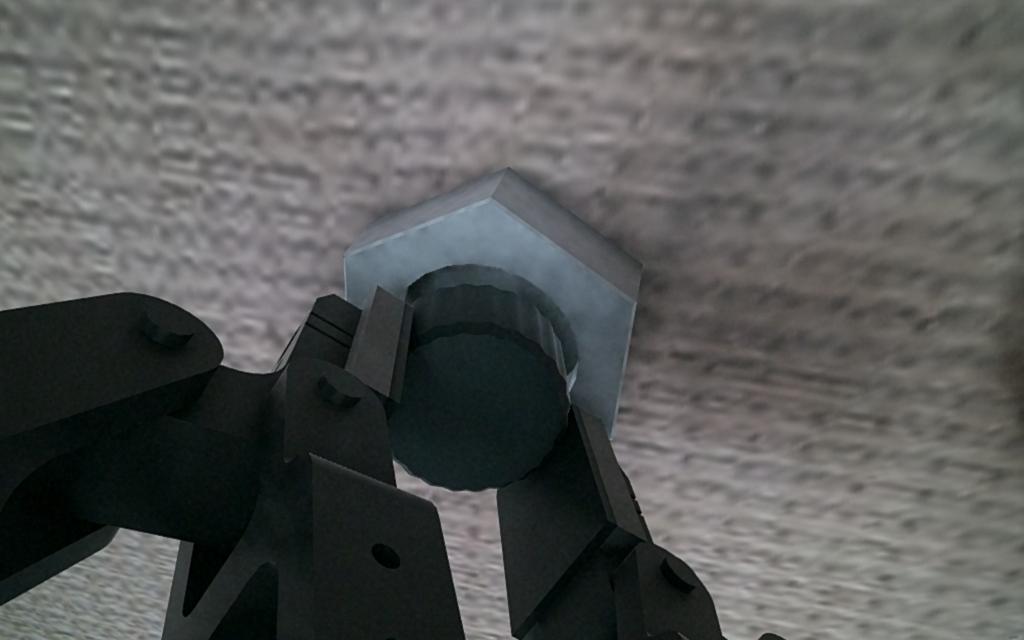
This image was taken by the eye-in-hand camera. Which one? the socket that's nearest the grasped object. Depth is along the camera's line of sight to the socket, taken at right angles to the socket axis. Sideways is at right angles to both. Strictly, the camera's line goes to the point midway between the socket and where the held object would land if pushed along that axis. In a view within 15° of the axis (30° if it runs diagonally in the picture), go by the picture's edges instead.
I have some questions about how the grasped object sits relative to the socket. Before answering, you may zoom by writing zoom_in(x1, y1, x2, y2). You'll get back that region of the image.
zoom_in(350, 200, 670, 520)
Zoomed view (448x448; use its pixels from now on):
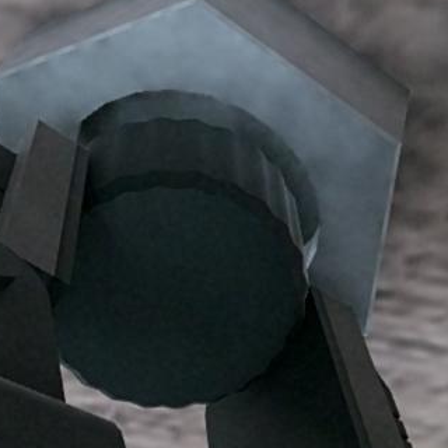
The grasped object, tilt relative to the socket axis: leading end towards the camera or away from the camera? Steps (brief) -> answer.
Leading end at (170, 236)
10 mm back along its center line: (169, 278)
If it were straight, that would be at (148, 285)
The difference has a component of 12.9 px towards the camera
At about 6.74 px/mm, that's 12.9 / 6.74 = 1.9 mm
Its back end leans asin(1.9 / 10) = 11° that way, so its leading end points away from the camera
Answer: Away
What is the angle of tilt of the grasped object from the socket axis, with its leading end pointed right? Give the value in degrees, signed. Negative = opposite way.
-11
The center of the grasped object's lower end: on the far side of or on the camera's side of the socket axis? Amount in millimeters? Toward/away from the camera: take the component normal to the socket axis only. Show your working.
Leading end at (170, 236), socket at (184, 211)
Gap along the axis ≈ 6.3 mm
Pushed straight in, it lands at (182, 208)
Its miss has a component of 2.7 px towards the camera
Scale that way ≈ 6.37 px/mm
Offset = 2.7 / 6.37 = 0.4 mm
Answer: Camera's side, 0.4 mm
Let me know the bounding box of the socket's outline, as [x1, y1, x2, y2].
[53, 89, 320, 320]
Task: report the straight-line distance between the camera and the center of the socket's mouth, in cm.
14.5 cm
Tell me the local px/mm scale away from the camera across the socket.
6.4
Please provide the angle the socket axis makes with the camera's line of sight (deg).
36 deg
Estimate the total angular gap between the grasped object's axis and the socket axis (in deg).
15 deg
